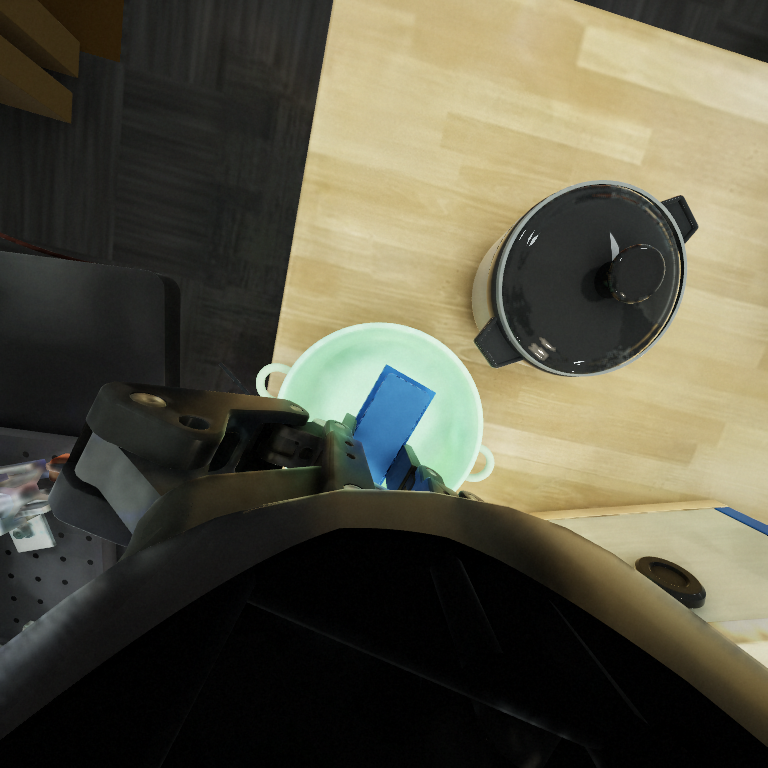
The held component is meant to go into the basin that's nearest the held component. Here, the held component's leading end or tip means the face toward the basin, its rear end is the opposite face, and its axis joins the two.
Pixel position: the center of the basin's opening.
(379,429)

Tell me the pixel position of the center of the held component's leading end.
(369,446)

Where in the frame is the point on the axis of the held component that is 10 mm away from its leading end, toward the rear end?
(368,452)

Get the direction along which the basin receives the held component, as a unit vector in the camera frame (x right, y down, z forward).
[-0.02, -0.16, 0.99]

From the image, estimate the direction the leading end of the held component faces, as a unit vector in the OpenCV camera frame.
[-0.04, -0.11, 0.99]

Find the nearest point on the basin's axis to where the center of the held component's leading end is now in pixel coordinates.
(378,449)

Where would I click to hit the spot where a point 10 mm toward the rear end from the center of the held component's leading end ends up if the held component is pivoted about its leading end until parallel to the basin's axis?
(368,453)

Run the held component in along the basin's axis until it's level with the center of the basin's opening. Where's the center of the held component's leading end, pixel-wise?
(371,427)

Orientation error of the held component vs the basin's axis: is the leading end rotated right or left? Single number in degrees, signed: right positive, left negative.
-1.1

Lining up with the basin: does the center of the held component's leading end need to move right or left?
right

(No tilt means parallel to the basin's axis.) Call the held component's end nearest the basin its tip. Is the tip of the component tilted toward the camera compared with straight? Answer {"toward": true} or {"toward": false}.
{"toward": false}

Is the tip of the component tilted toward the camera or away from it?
away
